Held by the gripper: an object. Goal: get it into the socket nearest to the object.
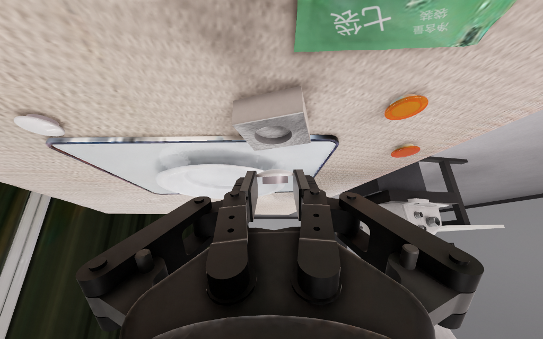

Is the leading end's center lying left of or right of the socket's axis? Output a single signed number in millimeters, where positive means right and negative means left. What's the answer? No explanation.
0

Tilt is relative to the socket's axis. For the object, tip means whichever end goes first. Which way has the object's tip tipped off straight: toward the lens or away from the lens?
Toward the lens, by 17°.

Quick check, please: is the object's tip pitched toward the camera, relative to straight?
Yes

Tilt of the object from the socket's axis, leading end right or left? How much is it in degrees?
1 degree left
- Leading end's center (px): [274, 169]
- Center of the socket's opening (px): [273, 135]
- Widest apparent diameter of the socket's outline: 38 px
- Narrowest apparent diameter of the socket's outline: 19 px
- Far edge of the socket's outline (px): [273, 144]
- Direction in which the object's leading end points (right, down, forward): [-0.05, -1.00, 0.04]
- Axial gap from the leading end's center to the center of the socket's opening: 29 mm
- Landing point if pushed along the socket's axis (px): [273, 135]
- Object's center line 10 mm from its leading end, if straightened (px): [275, 181]
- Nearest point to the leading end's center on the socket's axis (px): [274, 169]
